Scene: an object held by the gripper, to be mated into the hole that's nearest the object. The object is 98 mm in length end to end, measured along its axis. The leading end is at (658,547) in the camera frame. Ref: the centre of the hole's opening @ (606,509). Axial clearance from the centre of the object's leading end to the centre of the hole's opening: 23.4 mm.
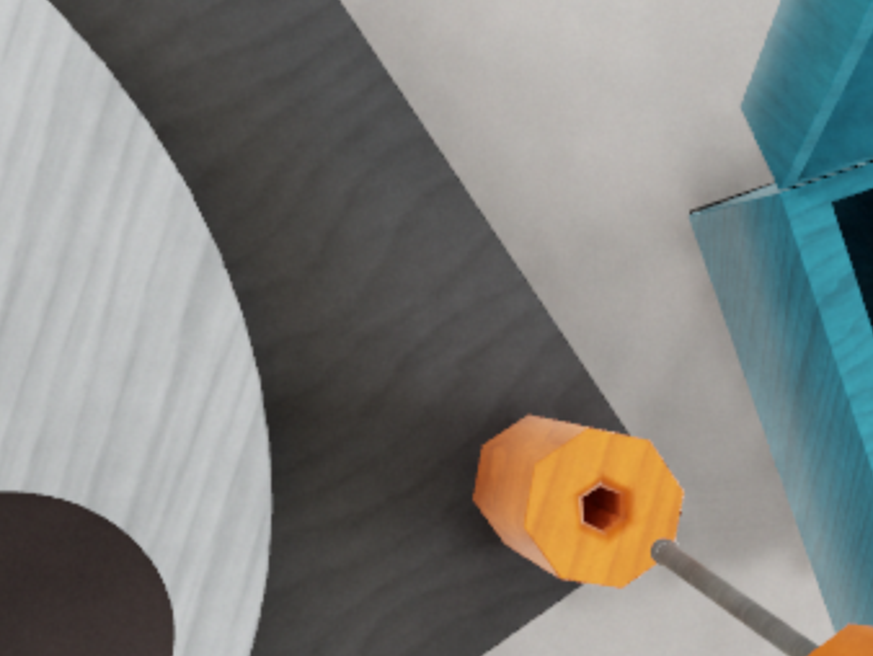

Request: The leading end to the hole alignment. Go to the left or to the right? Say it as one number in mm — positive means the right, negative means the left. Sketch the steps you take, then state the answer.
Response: Leading end at (658,547), hole at (606,509)
Gap along the axis ≈ 23.4 mm
Pushed straight in, it lands at (615,528)
Its miss has a component of 8.5 px to the right
Scale that way ≈ 6.9 px/mm
Offset = 8.5 / 6.9 = 1.2 mm
Answer: -1.2
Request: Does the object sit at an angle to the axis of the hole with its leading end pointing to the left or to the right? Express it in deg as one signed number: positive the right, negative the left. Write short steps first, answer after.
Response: Leading end at (658,547)
30 mm back along its center line: (768,626)
If it were straight, that would be at (728,578)
The difference has a component of 41.7 px to the right
At about 8.28 px/mm, that's 41.7 / 8.28 = 5.0 mm
Its rear end leans asin(5.0 / 30) = 10° that way, so its leading end points to the left
Answer: -10
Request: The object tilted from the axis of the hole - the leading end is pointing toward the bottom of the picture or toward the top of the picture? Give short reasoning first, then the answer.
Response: Leading end at (658,547)
30 mm back along its center line: (768,626)
If it were straight, that would be at (728,578)
The difference has a component of 52.7 px toward the bottom of the picture
At about 8.51 px/mm, that's 52.7 / 8.51 = 6.2 mm
Its rear end leans asin(6.2 / 30) = 12° that way, so its leading end points toward the top of the picture
Answer: up
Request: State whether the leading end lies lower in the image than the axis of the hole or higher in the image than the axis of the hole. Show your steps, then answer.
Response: Leading end at (658,547), hole at (606,509)
Gap along the axis ≈ 23.4 mm
Pushed straight in, it lands at (615,528)
Its miss has a component of 20.1 px toward the bottom of the picture
Scale that way ≈ 6.9 px/mm
Offset = 20.1 / 6.9 = 2.9 mm
Answer: lower
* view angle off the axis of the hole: 14°
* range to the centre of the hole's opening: 23.2 cm
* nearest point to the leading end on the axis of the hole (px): (648,526)
